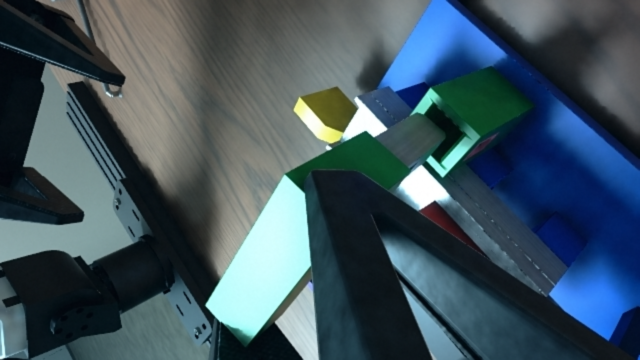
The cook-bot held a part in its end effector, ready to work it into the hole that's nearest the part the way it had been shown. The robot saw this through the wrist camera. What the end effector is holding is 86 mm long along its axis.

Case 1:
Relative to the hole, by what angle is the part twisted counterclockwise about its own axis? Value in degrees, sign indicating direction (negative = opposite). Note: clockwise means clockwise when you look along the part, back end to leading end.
1

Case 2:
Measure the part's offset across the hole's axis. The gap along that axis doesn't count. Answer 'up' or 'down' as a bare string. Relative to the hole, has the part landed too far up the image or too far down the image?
up

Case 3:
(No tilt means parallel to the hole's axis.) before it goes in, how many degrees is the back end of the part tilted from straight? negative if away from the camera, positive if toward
+10°

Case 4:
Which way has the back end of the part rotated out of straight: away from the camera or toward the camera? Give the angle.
Toward the camera, 10°

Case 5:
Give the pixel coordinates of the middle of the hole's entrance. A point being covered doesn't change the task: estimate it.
(436,133)

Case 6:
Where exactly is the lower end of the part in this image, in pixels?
(426,133)

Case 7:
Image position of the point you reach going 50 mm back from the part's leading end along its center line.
(364,177)

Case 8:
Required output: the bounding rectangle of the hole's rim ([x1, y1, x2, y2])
[410, 103, 465, 163]

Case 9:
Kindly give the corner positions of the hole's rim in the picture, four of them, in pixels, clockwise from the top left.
(433,103), (465,134), (439,163), (410,133)

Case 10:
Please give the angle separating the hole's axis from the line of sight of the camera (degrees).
34°

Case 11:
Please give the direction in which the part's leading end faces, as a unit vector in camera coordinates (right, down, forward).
[0.54, -0.33, 0.77]

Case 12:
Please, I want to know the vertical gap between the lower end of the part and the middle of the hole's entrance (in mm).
2 mm

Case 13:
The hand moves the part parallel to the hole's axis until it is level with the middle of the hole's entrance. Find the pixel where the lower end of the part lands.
(428,132)

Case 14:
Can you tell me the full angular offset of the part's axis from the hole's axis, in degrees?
11°
